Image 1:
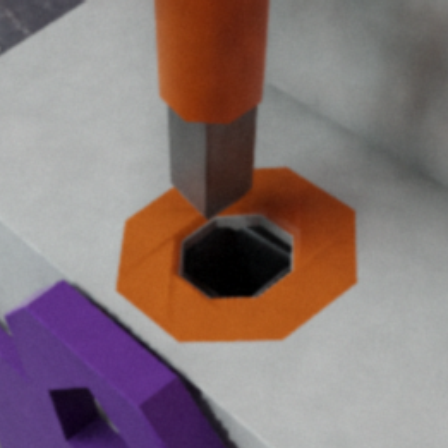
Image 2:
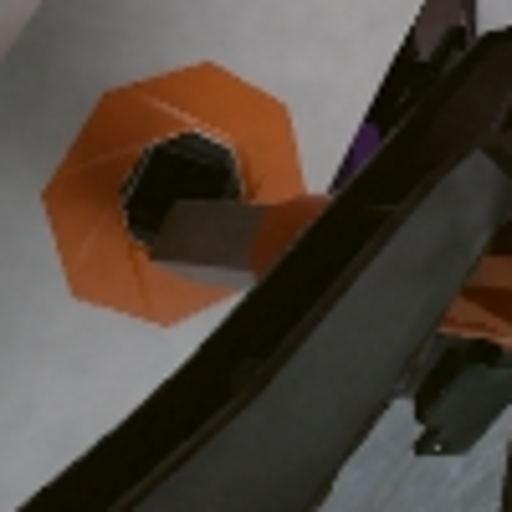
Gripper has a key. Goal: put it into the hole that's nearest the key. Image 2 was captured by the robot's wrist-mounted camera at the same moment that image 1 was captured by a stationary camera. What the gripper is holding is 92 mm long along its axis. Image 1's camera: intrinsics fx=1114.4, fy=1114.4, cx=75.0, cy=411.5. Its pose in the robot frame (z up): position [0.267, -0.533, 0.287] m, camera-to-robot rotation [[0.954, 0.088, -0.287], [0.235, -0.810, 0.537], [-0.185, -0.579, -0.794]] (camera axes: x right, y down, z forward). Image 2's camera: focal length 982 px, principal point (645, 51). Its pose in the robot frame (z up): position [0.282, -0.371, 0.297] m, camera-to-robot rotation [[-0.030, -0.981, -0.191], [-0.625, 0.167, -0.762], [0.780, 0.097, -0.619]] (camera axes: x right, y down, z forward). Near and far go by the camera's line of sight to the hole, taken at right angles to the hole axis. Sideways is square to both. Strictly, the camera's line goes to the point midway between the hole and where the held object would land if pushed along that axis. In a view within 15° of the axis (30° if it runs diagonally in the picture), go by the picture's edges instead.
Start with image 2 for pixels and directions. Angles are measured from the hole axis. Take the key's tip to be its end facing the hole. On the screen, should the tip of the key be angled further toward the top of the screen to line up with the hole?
Yes
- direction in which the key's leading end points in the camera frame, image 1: [0.10, 0.44, 0.89]
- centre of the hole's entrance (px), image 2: (188, 193)
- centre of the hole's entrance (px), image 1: (235, 250)
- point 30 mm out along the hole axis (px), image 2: (322, 244)
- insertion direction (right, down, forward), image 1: [0.19, 0.58, 0.79]
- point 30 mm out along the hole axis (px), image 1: (217, 70)
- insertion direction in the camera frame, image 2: [-0.78, -0.10, 0.62]
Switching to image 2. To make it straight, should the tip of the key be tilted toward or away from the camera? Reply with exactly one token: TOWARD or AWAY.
AWAY
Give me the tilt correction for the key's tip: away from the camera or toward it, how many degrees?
Away from the camera, 3°
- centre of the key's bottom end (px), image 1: (211, 197)
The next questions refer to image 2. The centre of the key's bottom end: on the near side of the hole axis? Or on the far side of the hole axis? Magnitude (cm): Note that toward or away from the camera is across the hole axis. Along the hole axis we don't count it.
near side, 0.14 cm
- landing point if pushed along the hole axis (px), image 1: (214, 224)
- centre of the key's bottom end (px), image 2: (175, 241)
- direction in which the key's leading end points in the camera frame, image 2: [-0.85, 0.05, 0.52]
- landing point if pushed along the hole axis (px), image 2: (155, 232)
